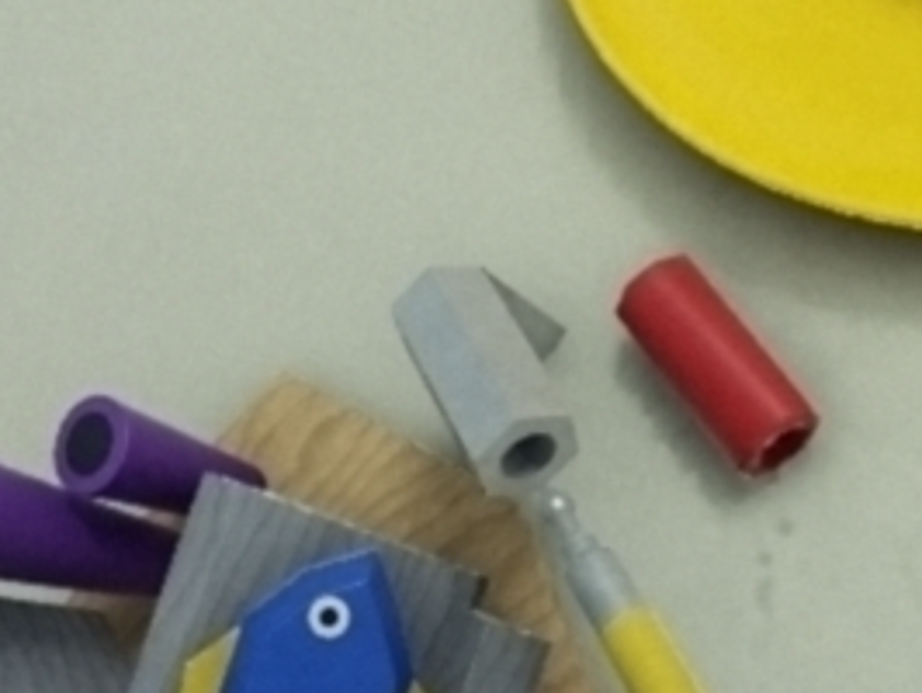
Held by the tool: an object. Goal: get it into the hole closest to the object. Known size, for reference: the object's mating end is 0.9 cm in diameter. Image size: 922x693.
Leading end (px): (545, 488)
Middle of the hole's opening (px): (528, 456)
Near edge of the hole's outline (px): (518, 439)
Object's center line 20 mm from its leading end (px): (598, 579)
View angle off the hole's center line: 52 deg
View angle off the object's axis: 54 deg
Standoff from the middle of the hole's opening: 9 mm
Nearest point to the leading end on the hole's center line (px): (550, 494)
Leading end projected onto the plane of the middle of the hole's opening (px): (523, 450)
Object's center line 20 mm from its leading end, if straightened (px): (598, 578)

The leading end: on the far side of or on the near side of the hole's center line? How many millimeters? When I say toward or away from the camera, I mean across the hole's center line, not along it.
2 mm to the near side

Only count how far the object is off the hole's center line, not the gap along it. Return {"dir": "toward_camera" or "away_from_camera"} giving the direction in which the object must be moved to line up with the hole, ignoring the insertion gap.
{"dir": "away_from_camera"}
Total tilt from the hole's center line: 1 deg
